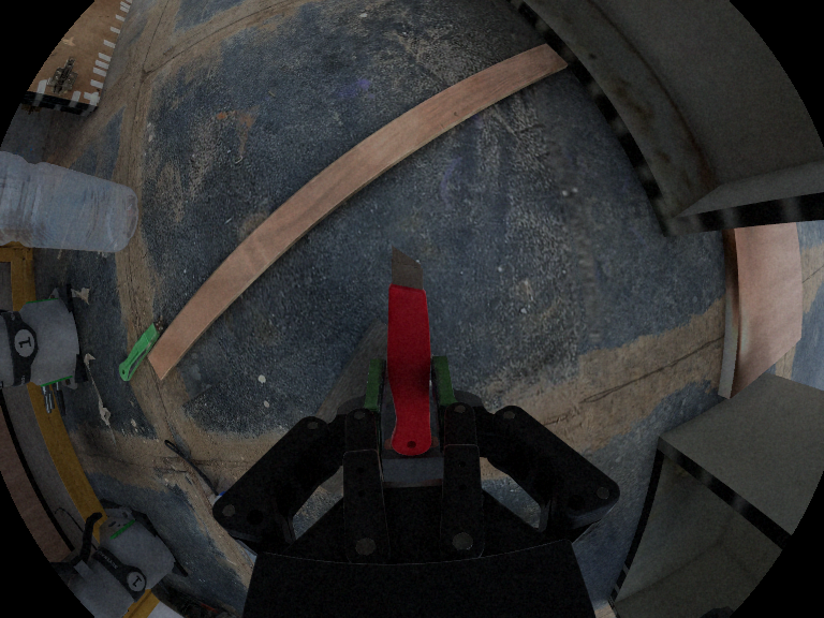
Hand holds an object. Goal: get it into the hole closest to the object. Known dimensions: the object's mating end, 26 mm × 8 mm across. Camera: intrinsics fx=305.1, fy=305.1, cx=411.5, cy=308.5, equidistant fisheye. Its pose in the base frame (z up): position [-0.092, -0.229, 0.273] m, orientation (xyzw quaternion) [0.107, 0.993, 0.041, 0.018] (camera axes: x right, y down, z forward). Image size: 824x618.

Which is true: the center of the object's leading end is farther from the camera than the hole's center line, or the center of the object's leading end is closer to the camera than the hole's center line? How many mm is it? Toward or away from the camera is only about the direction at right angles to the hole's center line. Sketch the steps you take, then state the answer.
Leading end at (411, 451), hole at (411, 442)
Gap along the axis ≈ 0.9 mm
Pushed straight in, it lands at (411, 453)
Its miss has a component of 10.3 px closer to the camera
Scale that way ≈ 0.71 px/mm
Offset = 10.3 / 0.71 = 14.5 mm
So: Closer, 14.5 mm
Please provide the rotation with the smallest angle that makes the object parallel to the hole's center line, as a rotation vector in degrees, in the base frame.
[23, -4, 2]
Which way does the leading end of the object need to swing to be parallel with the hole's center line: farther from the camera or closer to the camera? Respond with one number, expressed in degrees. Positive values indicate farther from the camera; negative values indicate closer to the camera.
-23
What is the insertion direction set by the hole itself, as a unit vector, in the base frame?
[0.16, 0.99, 0.00]
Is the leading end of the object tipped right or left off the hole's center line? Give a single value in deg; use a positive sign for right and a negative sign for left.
-1
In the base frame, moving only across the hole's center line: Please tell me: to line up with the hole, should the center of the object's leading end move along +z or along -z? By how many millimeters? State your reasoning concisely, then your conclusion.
Move right ≈ 0.3 mm, along [-0.99, 0.15, -0.06]
Move farther from the camera ≈ 14.5 mm, along [0.06, -0.01, -1.00]
z: 0.3 × -0.06 + 14.5 × -1.0 = -14.5 mm
So: -z, 14.5 mm
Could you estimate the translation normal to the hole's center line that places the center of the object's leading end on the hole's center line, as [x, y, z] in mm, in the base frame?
[0.6, -0.1, -14.5]
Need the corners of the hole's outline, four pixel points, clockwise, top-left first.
(390, 439), (432, 437), (434, 446), (388, 448)
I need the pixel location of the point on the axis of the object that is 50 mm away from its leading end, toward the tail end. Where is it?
(409, 401)
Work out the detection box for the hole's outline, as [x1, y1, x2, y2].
[388, 437, 434, 448]
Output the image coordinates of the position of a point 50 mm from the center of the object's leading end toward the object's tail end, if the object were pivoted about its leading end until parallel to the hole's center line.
(406, 383)
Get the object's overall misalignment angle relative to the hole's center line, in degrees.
23°
